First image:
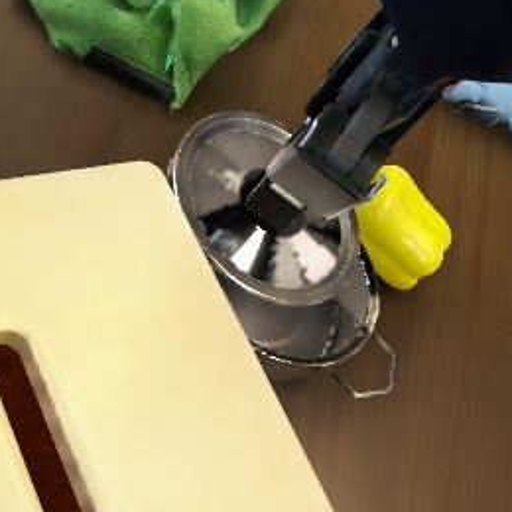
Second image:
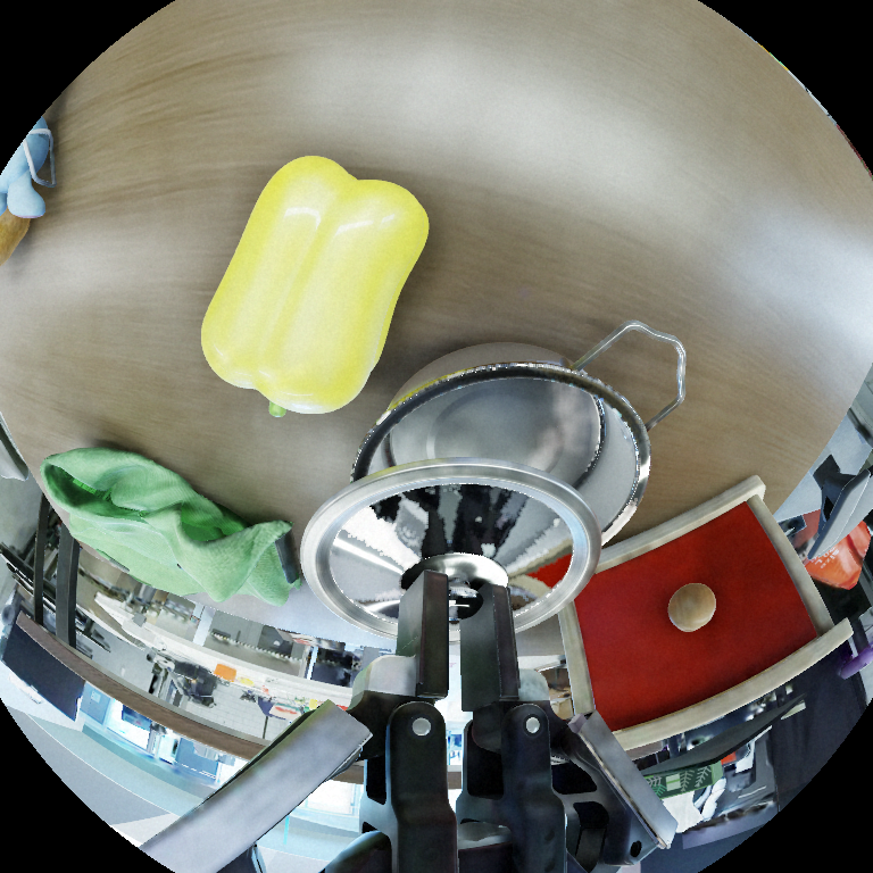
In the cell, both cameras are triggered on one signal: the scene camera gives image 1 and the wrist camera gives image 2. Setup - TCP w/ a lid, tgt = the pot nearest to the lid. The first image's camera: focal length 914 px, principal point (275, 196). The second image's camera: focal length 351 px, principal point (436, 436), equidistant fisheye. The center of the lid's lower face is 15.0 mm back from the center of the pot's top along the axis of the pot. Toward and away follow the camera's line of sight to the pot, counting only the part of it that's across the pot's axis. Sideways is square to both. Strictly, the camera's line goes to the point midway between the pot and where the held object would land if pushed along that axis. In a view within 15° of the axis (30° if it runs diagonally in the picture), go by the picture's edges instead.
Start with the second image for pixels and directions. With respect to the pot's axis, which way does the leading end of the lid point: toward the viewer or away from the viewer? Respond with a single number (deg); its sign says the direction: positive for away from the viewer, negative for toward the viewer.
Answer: 5

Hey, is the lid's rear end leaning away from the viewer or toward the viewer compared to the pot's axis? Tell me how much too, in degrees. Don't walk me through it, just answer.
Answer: 5 deg toward

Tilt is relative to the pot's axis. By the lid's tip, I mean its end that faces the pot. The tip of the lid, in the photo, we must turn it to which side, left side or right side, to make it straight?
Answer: right

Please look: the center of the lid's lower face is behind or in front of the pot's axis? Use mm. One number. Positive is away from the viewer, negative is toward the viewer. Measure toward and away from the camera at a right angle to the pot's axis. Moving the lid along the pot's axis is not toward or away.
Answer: 15
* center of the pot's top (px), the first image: (286, 265)
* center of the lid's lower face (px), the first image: (268, 206)
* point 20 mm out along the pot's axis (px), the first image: (308, 242)
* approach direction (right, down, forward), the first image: [-0.46, 0.55, 0.70]
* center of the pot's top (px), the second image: (506, 507)
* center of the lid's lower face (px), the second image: (453, 575)
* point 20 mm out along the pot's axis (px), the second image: (514, 559)
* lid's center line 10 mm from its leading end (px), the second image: (454, 601)
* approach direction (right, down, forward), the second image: [0.03, -0.61, 0.80]
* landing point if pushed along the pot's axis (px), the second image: (452, 539)
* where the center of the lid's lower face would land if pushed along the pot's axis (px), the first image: (253, 224)
